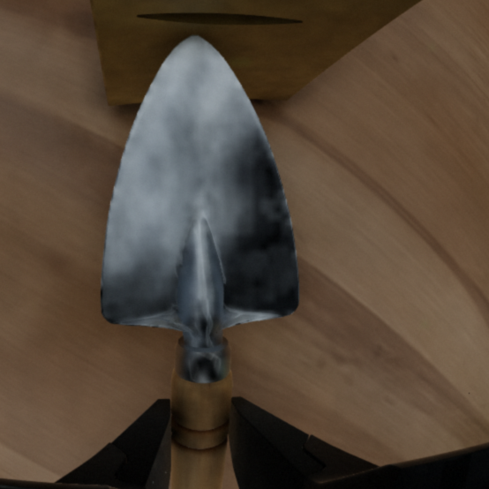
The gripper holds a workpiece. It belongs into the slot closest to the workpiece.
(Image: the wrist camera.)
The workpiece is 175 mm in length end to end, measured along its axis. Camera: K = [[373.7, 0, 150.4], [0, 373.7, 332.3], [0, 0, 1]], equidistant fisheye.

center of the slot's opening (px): (222, 19)
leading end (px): (194, 35)
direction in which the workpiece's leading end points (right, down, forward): [-0.03, -0.93, -0.37]
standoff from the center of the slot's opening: 1 mm
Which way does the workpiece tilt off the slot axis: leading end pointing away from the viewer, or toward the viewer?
toward
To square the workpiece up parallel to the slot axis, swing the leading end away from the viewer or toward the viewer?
away
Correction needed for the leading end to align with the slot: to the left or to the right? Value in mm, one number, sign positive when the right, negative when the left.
7
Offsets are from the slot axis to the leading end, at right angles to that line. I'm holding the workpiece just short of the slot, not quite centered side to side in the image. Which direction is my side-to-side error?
Leftward.
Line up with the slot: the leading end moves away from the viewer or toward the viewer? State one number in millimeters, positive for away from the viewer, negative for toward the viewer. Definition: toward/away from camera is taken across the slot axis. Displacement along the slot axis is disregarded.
-4
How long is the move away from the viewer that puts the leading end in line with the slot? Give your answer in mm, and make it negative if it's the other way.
-4
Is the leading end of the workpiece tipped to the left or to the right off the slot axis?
right
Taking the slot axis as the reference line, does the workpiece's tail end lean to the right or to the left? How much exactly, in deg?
left, 6°
